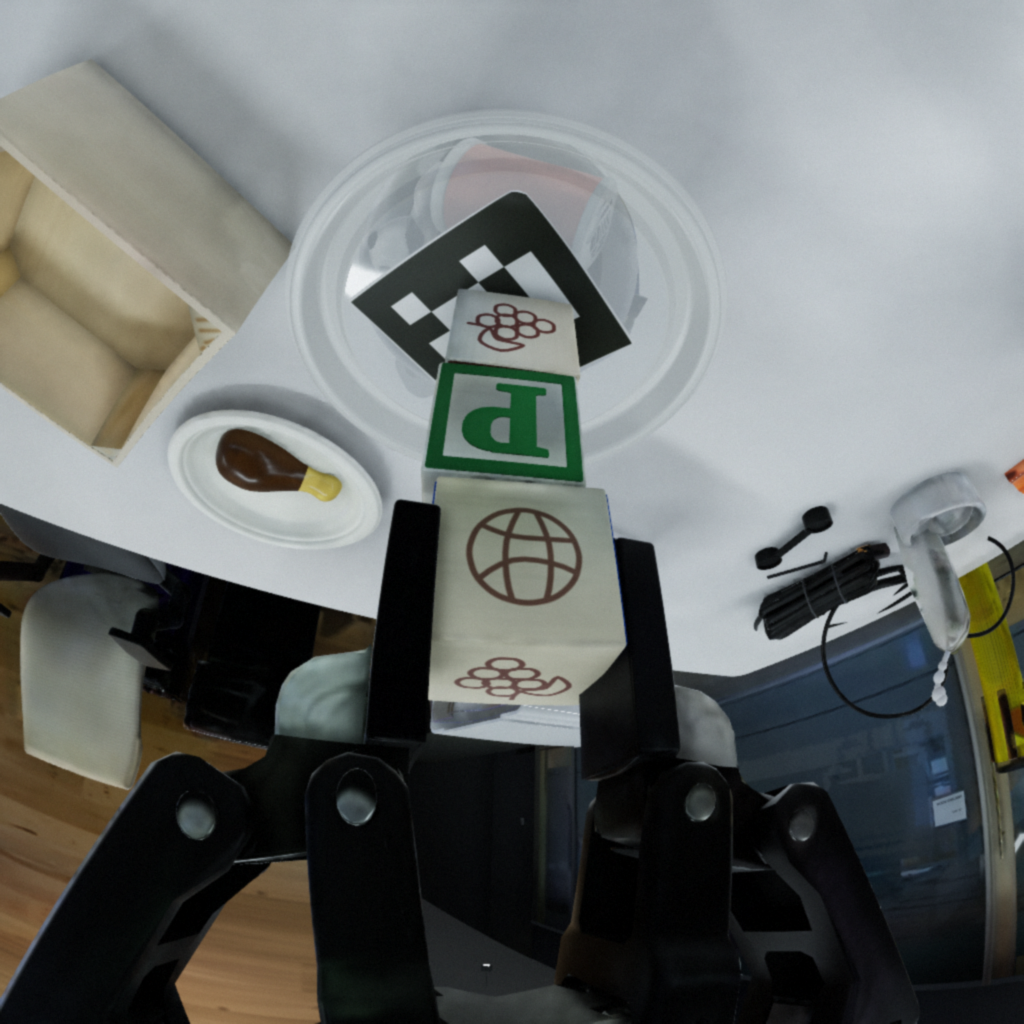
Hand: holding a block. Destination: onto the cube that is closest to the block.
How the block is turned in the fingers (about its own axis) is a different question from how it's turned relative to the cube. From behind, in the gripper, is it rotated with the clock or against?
against
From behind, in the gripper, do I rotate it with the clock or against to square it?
with
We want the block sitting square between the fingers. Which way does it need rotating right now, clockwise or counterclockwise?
It needs rotating clockwise, by 7.9°.
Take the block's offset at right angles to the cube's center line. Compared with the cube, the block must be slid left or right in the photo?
Left
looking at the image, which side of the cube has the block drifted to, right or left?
right
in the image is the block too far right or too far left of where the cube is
too far right
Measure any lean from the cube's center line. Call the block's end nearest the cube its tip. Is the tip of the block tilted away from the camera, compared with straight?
Yes
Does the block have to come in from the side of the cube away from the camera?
No
